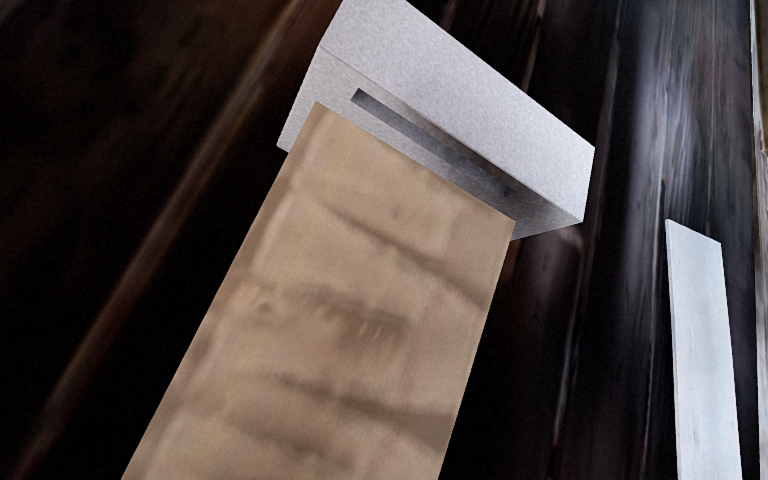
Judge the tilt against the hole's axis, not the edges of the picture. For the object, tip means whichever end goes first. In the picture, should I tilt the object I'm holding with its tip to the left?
Yes
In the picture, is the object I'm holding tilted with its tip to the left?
No
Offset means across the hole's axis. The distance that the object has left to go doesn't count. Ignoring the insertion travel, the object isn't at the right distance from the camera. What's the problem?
It's too close to the camera.
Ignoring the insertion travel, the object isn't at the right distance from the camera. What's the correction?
Move it farther from the camera.
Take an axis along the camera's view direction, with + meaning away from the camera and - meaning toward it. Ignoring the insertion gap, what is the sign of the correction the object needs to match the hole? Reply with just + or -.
+
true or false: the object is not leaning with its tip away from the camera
true
